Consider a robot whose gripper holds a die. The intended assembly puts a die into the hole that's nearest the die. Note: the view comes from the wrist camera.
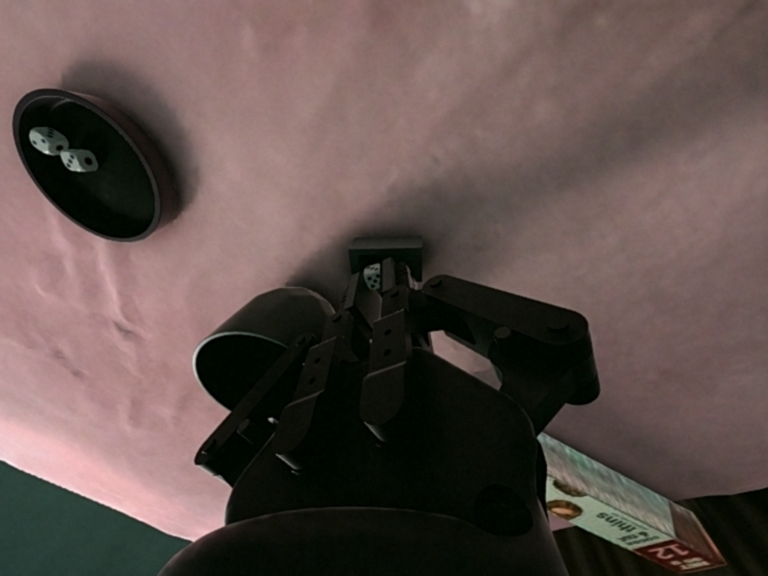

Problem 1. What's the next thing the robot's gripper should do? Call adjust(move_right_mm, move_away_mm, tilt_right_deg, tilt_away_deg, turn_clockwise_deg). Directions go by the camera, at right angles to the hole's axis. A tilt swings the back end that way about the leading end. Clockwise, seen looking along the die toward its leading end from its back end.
adjust(-4.3, -0.9, -6, 1, 15)

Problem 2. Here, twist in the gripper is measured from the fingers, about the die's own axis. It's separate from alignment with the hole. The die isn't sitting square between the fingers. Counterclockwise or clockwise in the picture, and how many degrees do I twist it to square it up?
Counterclockwise, 8.4°

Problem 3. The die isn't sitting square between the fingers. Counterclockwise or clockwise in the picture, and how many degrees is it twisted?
Clockwise, 8.4°

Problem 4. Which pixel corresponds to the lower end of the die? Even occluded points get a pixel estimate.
(375, 272)

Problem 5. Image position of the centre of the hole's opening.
(370, 265)

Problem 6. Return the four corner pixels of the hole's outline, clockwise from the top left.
(359, 256), (379, 256), (380, 273), (362, 274)

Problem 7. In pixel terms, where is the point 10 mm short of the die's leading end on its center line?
(375, 280)

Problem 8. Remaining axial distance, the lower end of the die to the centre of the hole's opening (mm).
4 mm

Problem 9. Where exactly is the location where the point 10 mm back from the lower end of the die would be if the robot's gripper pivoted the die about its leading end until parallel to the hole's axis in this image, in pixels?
(373, 280)

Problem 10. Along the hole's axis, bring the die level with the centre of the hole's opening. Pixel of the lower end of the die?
(376, 269)
